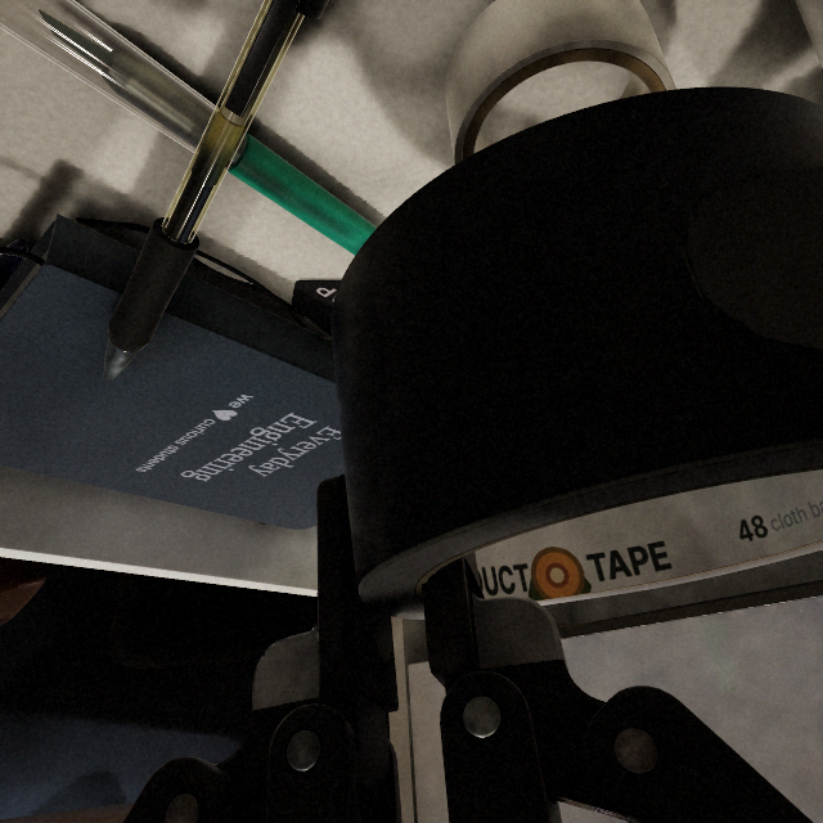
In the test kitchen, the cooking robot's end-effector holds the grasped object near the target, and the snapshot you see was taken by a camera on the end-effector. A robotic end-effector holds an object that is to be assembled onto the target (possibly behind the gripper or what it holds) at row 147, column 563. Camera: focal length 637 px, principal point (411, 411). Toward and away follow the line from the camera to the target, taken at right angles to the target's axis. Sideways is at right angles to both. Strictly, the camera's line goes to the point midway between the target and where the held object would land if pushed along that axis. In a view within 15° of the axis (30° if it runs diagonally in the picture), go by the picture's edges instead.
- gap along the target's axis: 40.3 mm
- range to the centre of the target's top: 15.5 cm
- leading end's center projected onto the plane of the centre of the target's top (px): (547, 155)
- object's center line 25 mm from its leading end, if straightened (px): (608, 417)
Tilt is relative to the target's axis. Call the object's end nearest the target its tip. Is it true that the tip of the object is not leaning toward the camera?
No
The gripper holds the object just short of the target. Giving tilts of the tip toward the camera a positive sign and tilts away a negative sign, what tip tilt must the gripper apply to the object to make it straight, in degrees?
-4°
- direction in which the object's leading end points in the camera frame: [-0.15, -0.90, 0.40]
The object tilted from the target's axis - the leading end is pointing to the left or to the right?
left
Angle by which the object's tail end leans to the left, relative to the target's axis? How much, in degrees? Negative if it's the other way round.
-3
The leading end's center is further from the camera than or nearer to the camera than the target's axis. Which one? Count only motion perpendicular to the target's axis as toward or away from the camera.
further
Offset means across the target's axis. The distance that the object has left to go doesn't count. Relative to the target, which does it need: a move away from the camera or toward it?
toward
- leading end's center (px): (582, 302)
